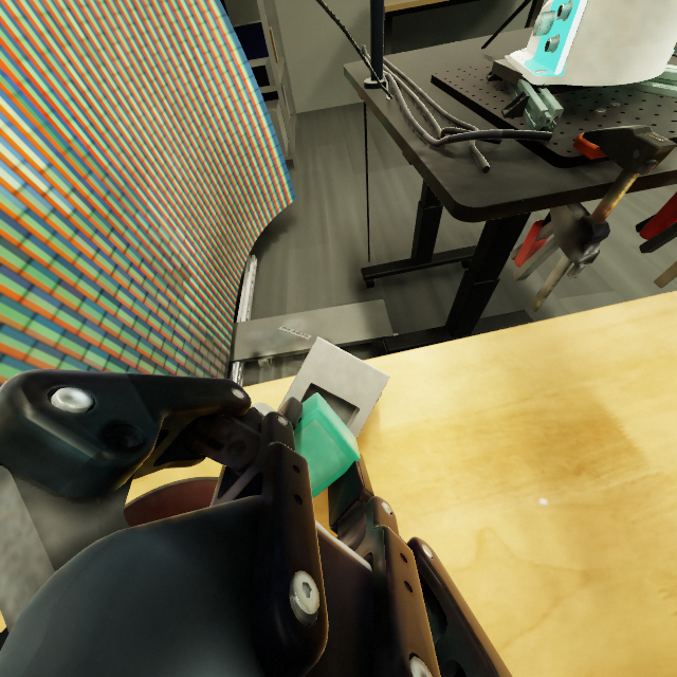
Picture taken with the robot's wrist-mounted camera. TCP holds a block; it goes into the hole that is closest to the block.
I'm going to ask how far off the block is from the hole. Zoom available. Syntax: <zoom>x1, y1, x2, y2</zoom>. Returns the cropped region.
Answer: <zoom>230, 370, 390, 530</zoom>
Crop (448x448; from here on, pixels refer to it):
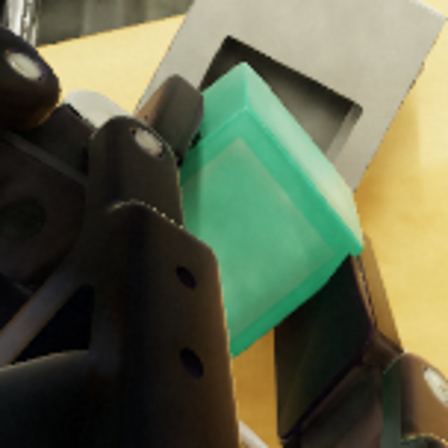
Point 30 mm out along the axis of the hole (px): (256, 179)
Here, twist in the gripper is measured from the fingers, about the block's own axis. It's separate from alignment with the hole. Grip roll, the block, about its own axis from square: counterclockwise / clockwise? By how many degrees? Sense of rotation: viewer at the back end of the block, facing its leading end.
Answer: 10° clockwise
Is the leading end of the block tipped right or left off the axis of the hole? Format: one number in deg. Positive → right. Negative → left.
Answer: -2
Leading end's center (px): (235, 174)
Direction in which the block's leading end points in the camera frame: [-0.05, -0.05, 1.00]
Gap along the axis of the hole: 32.2 mm
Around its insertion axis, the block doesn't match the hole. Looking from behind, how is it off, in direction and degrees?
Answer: Clockwise by 23°
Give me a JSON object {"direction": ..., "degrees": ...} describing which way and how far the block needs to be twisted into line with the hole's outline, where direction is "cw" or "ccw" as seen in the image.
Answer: {"direction": "ccw", "degrees": 23}
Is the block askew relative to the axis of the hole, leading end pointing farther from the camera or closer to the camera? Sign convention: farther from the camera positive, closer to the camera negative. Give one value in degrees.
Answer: -3
